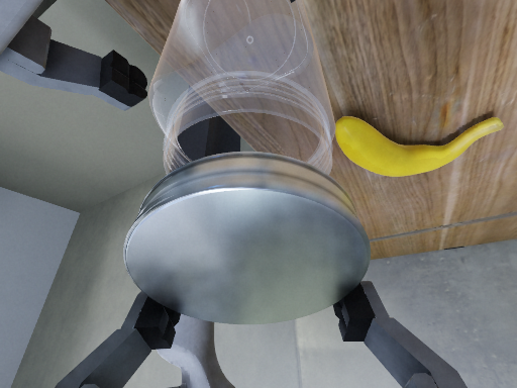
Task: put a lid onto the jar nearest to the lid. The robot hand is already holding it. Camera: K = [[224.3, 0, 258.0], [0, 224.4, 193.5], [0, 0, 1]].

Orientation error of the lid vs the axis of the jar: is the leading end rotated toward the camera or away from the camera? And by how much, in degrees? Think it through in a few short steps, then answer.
Leading end at (249, 243)
10 mm back along its center line: (249, 265)
If it were straight, that would be at (249, 269)
The difference has a component of 2.1 px toward the camera
At about 0.61 px/mm, that's 2.1 / 0.61 = 3.4 mm
Its back end leans asin(3.4 / 10) = 20° that way, so its leading end points away from the camera
Final answer: Away, 20°
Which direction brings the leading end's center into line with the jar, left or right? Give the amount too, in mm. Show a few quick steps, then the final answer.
Leading end at (249, 243), jar at (249, 176)
Gap along the axis ≈ 32.3 mm
Pushed straight on, it lands at (249, 177)
Its miss has a component of 0.7 px right
Scale that way ≈ 2.12 px/mm
Offset = 0.7 / 2.12 = 0.3 mm
Final answer: Left, 0.3 mm
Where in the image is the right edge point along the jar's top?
(329, 177)
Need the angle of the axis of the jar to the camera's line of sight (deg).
55°
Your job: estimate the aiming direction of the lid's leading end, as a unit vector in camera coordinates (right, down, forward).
[-0.02, -0.64, 0.77]
